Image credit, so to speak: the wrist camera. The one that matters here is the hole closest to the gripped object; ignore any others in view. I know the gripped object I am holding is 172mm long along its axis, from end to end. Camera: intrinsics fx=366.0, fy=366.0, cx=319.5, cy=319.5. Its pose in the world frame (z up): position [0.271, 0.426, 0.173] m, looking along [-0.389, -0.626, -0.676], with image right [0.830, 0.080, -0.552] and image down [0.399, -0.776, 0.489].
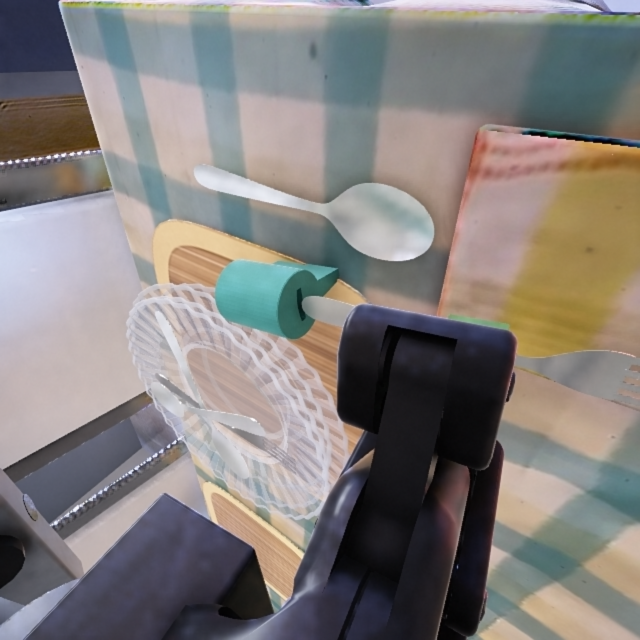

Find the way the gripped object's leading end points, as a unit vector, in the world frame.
[-0.98, -0.18, 0.08]

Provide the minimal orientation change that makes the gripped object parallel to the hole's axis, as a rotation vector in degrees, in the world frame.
[1, -4, 3]

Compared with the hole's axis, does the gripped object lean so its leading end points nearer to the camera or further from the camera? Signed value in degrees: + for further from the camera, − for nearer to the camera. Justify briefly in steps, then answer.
Leading end at (302, 305)
50 mm back along its center line: (392, 326)
If it were straight, that would be at (389, 325)
The difference has a component of 3.6 px further from the camera
At about 0.78 px/mm, that's 3.6 / 0.78 = 4.6 mm
Its tail end leans asin(4.6 / 50) = 5° that way, so its leading end points nearer to the camera
Answer: -5

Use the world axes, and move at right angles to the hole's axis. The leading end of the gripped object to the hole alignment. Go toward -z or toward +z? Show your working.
Move toward the bottom of the picture ≈ 0.2 mm, along [0.19, -0.79, 0.58]
Move further from the camera ≈ 2.9 mm, along [0.14, -0.57, -0.81]
z: 0.2 × 0.58 + 2.9 × -0.81 = -2.2 mm
Answer: -z

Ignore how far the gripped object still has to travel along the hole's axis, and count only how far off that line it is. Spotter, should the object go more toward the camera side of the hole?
No

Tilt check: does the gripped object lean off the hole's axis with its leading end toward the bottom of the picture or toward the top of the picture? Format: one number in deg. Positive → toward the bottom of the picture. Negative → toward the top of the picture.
0

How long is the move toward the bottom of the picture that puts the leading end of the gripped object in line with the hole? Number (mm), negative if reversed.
0.2

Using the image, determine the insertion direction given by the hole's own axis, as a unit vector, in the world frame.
[-0.97, -0.23, 0.00]
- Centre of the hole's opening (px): (300, 305)
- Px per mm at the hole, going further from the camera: 1.1
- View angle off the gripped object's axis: 60°
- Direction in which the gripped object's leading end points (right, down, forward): [-0.87, -0.21, 0.44]
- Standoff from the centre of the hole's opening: 3.0 mm
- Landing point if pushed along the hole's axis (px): (297, 304)
